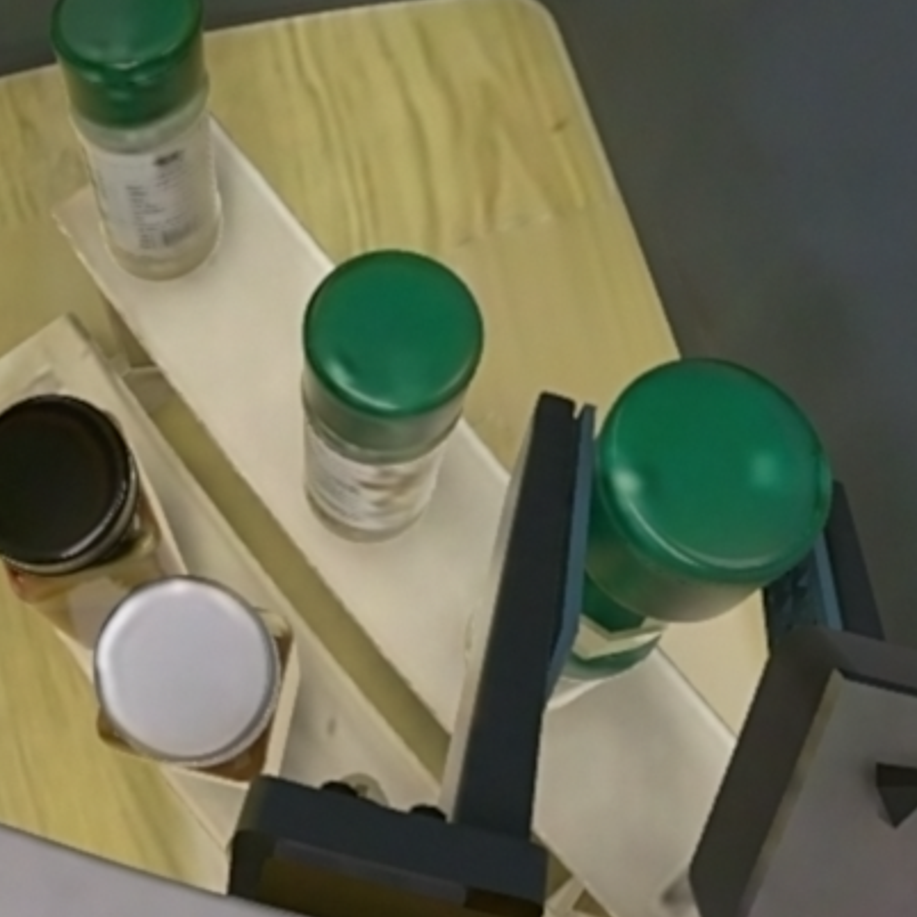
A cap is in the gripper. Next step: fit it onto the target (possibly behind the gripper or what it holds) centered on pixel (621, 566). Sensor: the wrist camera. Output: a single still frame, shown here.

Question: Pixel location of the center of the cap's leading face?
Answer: (671, 520)
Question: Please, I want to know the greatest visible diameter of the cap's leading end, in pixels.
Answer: 215 px
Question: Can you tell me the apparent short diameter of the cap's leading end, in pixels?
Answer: 188 px
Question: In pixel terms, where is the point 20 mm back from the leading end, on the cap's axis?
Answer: (716, 470)
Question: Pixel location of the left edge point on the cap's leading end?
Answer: (566, 510)
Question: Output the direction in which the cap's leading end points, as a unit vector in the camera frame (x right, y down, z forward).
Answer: [-0.29, 0.38, 0.88]
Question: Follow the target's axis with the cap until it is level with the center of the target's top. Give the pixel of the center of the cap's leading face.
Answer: (621, 566)
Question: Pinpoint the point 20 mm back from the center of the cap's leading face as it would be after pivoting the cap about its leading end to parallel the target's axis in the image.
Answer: (714, 481)
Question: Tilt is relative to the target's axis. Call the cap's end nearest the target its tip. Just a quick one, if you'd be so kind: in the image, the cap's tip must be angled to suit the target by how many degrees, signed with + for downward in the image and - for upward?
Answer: -5°
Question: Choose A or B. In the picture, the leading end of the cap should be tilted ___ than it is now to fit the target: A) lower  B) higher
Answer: B
